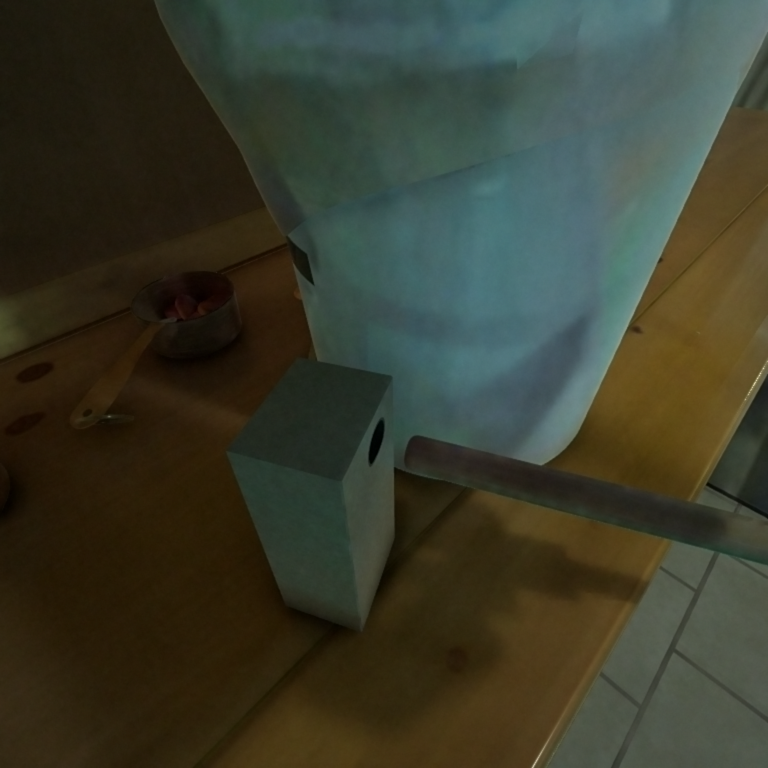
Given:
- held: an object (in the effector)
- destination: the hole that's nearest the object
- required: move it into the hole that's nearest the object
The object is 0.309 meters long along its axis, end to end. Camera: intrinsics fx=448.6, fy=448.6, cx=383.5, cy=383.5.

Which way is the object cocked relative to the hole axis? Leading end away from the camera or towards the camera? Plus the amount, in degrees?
towards, 6°

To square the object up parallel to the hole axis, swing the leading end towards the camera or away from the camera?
away
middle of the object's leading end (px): (405, 450)
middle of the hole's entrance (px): (376, 441)
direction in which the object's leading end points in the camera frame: [-0.96, -0.21, 0.16]
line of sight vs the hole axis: 76°
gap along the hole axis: 9.8 mm
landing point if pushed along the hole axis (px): (376, 443)
